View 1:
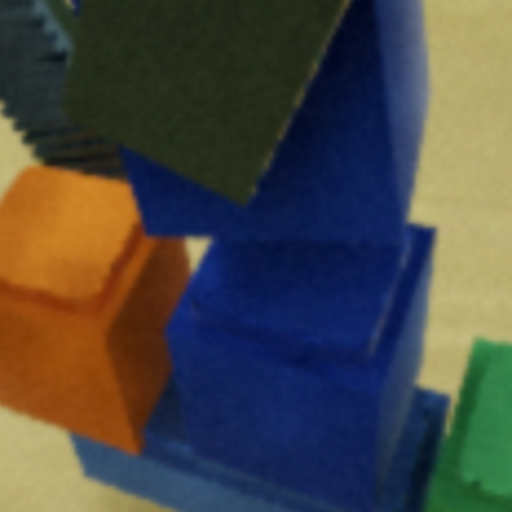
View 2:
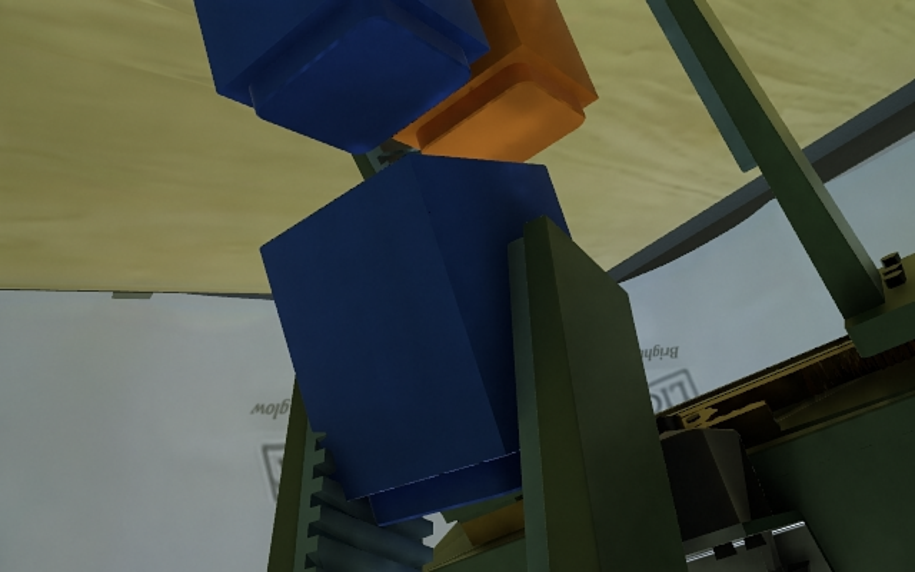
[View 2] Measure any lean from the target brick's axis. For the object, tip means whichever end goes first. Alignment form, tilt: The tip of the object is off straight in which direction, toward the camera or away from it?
The tip is off straight by 11° toward the camera.
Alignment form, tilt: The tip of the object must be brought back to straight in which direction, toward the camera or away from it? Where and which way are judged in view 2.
The tip must be brought back 11° away from the camera.
